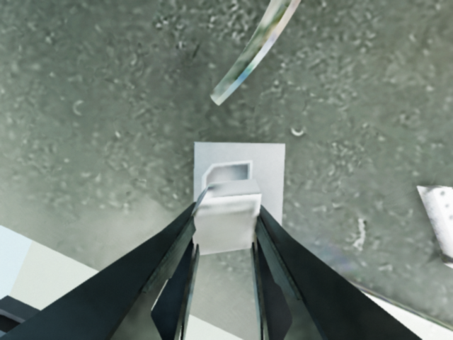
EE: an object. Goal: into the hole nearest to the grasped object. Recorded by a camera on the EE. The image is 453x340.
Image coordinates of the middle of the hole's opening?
(226, 189)

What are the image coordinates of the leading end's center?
(225, 209)

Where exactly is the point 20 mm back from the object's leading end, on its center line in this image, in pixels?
(224, 230)

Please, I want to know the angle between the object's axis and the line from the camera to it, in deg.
30°

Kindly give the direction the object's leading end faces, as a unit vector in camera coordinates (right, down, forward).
[0.02, -0.29, 0.96]

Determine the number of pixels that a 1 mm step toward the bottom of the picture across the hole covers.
1.3

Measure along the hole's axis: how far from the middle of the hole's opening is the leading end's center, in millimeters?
Hard to tell when looking along the axis: about 23 to 38 mm. A look from the side would help.

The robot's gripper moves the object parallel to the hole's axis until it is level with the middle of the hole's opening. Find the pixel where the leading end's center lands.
(226, 196)

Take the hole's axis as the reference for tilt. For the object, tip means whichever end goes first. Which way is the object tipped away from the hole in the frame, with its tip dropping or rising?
rising

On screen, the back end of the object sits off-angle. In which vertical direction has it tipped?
Down

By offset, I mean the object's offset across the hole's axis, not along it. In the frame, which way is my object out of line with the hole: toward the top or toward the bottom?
bottom

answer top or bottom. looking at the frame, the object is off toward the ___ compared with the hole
bottom

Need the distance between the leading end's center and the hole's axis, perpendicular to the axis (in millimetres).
5.7 mm
